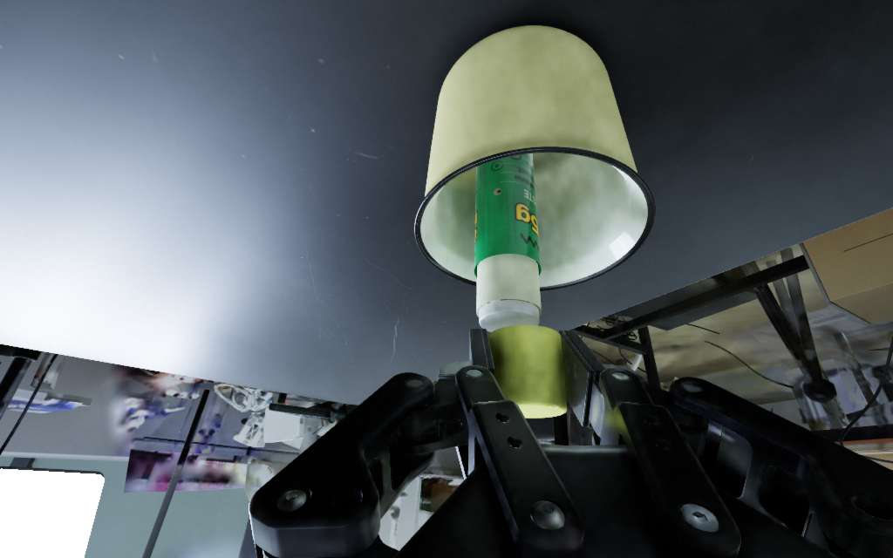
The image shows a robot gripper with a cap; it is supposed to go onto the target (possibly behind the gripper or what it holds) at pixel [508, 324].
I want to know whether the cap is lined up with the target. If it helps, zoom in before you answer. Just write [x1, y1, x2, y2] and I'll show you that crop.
[440, 270, 610, 440]
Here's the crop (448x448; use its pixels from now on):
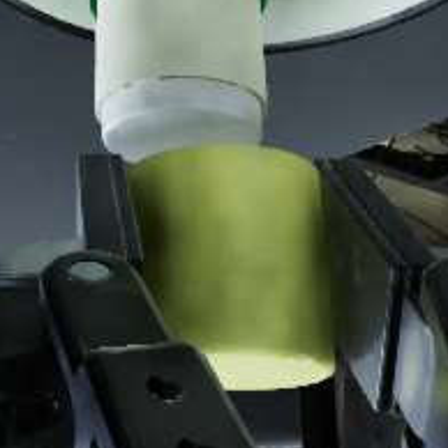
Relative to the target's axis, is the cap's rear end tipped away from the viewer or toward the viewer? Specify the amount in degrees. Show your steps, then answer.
Leading end at [219, 179]
20 mm back along its center line: [225, 306]
If it were straight, that would be at [225, 305]
The difference has a component of 0.7 px away from the viewer
At about 1.75 px/mm, that's 0.7 / 1.75 = 0.4 mm
Its rear end leans asin(0.4 / 20) = 1° that way, so its leading end points toward the viewer
Final answer: away, 1 degree
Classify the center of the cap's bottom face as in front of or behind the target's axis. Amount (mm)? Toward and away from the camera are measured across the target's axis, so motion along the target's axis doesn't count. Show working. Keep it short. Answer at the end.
Leading end at [219, 179], target at [181, 142]
Gap along the axis ≈ 4.2 mm
Pushed straight on, it lands at [218, 154]
Its miss has a component of 12.4 px away from the viewer
Scale that way ≈ 2.45 px/mm
Offset = 12.4 / 2.45 = 5.1 mm
Final answer: behind, 5.1 mm
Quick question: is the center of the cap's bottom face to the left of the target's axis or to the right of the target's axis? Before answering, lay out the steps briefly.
Leading end at [219, 179], target at [181, 142]
Gap along the axis ≈ 4.2 mm
Pushed straight on, it lands at [218, 154]
Its miss has a component of 37.1 px to the right
Scale that way ≈ 6.41 px/mm
Offset = 37.1 / 6.41 = 5.8 mm
Final answer: right
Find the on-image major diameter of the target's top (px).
160 px
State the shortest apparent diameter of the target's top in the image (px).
62 px
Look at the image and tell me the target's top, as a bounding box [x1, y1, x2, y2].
[102, 109, 262, 171]
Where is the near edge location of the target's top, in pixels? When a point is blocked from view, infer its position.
[178, 108]
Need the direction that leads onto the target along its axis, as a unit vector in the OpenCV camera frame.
[0.06, -0.87, 0.49]
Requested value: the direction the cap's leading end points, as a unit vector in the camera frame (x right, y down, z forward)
[0.05, -0.88, 0.47]
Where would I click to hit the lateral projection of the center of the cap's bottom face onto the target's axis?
[181, 167]
